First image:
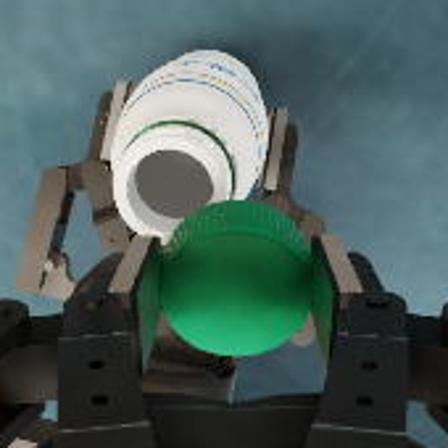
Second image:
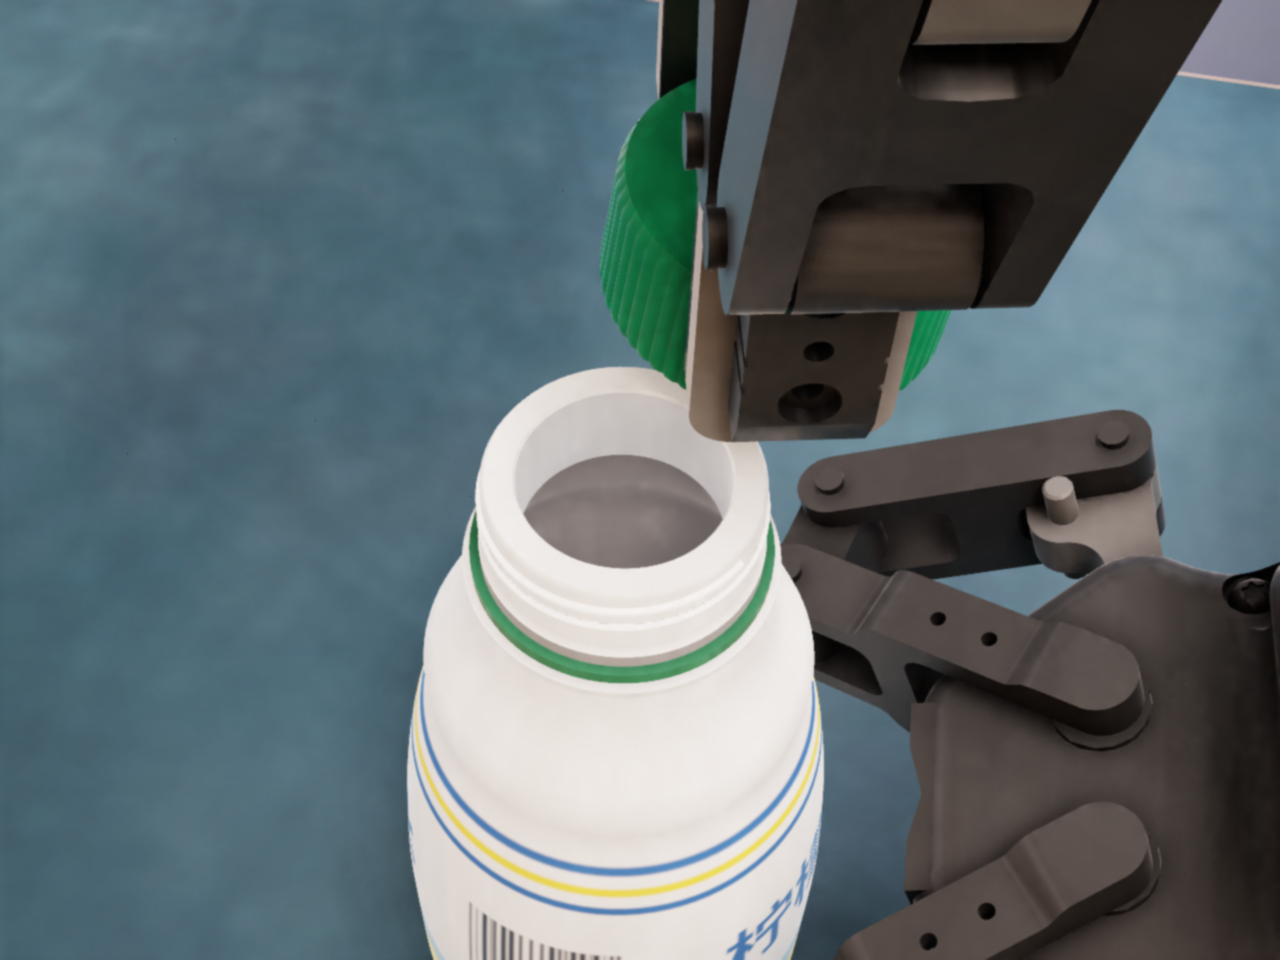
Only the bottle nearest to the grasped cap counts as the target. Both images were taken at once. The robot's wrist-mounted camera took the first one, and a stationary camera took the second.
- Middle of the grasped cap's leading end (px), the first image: (236,265)
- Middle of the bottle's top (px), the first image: (170,192)
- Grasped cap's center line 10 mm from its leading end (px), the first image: (236,284)
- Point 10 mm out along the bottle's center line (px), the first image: (165,202)
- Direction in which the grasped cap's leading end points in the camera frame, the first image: [0.02, -0.31, 0.95]
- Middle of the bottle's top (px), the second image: (624,474)
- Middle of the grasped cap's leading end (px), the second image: (772,284)
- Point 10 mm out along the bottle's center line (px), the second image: (625,422)
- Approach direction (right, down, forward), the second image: [-0.02, 0.59, 0.81]
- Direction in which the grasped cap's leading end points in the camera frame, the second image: [-0.14, 0.60, 0.79]
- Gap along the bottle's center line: 10.8 mm
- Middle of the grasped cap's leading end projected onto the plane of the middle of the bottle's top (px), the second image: (764,343)
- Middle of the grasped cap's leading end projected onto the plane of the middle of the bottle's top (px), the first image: (236,251)

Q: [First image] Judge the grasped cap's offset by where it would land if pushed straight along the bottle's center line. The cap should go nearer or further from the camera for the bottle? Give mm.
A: Nearer, 14.4 mm.

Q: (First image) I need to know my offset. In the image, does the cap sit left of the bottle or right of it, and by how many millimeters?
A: Right of it, 22.9 mm

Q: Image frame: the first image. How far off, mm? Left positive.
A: -22.9 mm

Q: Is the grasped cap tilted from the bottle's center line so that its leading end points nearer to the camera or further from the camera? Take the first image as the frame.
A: Nearer

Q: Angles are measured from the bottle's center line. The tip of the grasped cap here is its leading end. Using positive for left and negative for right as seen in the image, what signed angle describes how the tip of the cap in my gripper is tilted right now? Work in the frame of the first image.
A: 2°

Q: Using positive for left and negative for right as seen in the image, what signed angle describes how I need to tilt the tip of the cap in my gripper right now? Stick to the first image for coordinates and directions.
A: -2°

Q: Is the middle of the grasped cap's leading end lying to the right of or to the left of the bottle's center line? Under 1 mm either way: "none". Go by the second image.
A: Right

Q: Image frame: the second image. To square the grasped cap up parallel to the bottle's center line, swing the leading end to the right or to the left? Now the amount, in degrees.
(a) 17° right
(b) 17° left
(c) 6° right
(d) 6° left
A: c

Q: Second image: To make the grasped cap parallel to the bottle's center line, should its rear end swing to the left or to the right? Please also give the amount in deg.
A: 6° left
